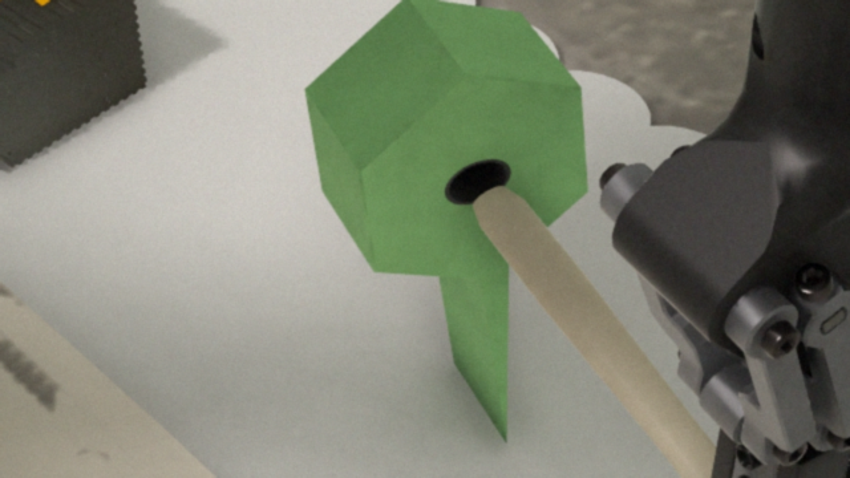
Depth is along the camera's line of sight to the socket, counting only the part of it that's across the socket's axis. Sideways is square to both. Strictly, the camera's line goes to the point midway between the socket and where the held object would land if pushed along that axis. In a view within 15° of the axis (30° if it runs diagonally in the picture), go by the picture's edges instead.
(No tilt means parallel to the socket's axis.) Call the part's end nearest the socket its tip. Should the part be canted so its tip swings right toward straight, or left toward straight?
Right

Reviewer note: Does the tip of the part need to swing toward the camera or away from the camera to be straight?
The tip needs to swing 17° away from the camera.

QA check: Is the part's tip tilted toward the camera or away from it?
The tip is tilted 17° toward the camera.

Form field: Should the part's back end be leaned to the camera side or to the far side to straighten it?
The back end should be leaned 17° to the camera side.
